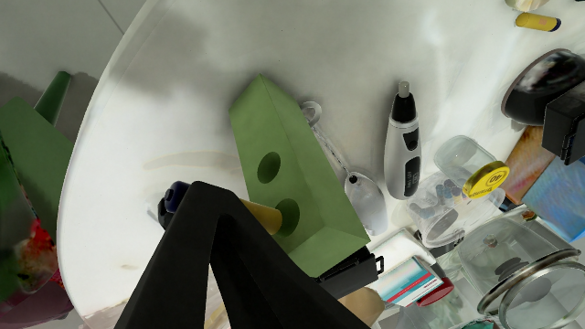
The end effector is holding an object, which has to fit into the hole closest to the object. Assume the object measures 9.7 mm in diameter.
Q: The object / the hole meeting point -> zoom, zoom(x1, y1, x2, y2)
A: zoom(240, 170, 340, 270)
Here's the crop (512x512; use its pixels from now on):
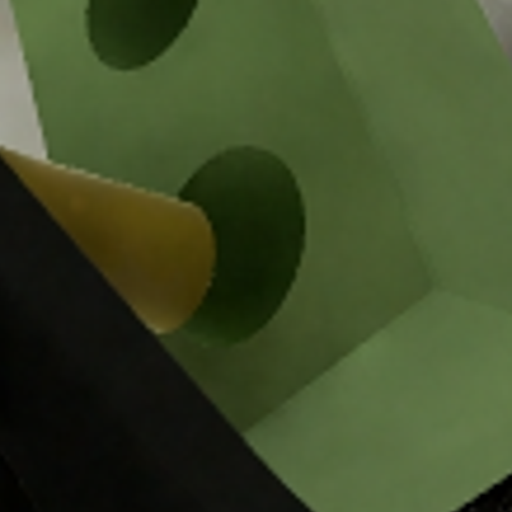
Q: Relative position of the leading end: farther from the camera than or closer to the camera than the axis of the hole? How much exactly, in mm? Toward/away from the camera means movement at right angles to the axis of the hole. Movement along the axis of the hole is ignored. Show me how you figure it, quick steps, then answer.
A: Leading end at (178, 268), hole at (228, 244)
Gap along the axis ≈ 2.8 mm
Pushed straight in, it lands at (204, 275)
Its miss has a component of 14.3 px farther from the camera
Scale that way ≈ 8.99 px/mm
Offset = 14.3 / 8.99 = 1.6 mm
So: farther, 1.6 mm
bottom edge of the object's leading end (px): (160, 332)
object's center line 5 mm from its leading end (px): (126, 254)
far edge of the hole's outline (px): (164, 226)
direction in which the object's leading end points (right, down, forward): [0.73, 0.32, 0.60]
